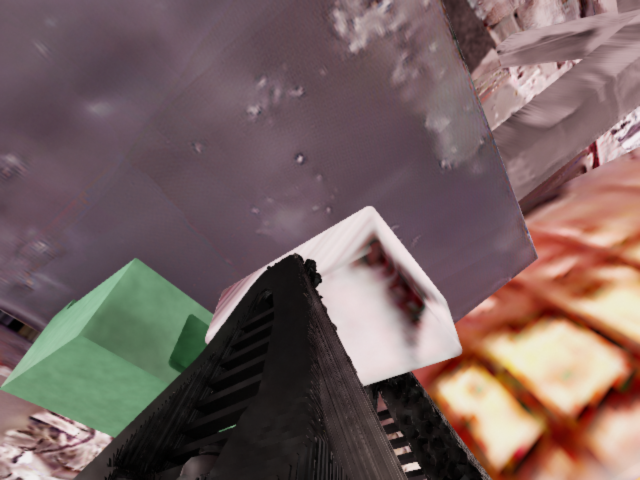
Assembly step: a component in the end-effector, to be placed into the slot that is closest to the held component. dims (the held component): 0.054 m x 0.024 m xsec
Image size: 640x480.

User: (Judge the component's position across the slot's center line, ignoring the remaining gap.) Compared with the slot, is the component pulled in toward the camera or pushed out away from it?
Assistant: Pulled in

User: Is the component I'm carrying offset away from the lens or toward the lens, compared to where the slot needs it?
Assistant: It's offset toward the lens.
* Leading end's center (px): (263, 349)

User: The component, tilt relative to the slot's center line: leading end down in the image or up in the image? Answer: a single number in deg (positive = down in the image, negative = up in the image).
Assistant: -1.0

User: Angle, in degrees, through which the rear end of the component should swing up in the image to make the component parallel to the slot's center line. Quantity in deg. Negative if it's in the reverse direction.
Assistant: 1.0
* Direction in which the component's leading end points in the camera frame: [-0.79, 0.45, 0.41]
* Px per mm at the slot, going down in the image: 2.1
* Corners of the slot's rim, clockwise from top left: (189, 312), (270, 369), (262, 421), (166, 364)
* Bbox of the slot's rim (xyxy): [166, 312, 270, 421]
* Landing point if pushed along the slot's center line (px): (201, 379)
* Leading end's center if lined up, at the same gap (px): (285, 340)

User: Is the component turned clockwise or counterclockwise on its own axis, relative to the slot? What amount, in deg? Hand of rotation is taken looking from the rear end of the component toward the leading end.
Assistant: 0.9° counterclockwise

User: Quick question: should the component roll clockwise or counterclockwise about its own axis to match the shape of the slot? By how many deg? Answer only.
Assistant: 0.9° clockwise
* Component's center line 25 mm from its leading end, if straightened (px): (313, 326)

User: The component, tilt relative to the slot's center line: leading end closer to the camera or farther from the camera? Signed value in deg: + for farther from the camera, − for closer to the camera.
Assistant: 2.7

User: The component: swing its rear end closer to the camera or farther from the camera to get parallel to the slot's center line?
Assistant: Farther
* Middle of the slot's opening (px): (226, 367)
